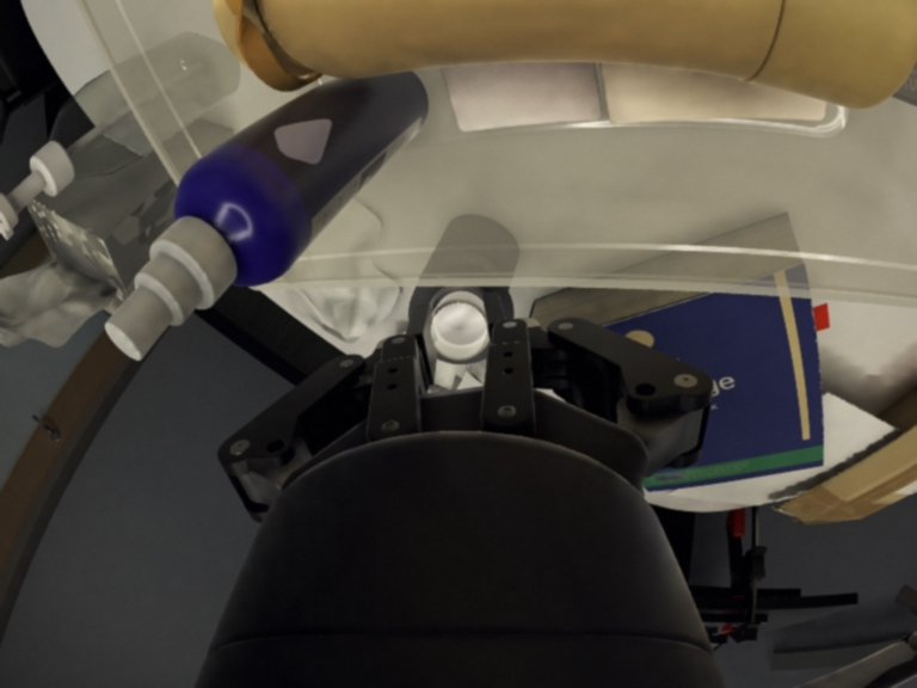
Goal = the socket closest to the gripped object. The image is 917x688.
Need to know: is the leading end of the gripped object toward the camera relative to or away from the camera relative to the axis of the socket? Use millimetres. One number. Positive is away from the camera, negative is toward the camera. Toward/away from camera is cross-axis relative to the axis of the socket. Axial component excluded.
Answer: -0.3

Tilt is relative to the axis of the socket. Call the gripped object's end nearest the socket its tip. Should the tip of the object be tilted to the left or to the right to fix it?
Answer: The tip should be tilted to the left.

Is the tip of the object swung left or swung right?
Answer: It's swung right.

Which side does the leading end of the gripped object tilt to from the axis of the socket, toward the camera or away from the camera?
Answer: Away

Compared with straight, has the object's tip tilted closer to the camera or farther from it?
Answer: Farther from the camera.
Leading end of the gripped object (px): [461, 318]
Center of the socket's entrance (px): [461, 316]
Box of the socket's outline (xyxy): [430, 286, 491, 344]
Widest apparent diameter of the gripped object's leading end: 55 px
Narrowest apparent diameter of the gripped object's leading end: 54 px
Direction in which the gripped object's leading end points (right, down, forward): [0.03, -0.18, 0.98]
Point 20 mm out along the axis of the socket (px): [461, 329]
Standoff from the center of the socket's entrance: 4.6 mm
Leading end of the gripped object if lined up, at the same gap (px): [461, 319]
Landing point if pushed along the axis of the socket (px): [461, 315]
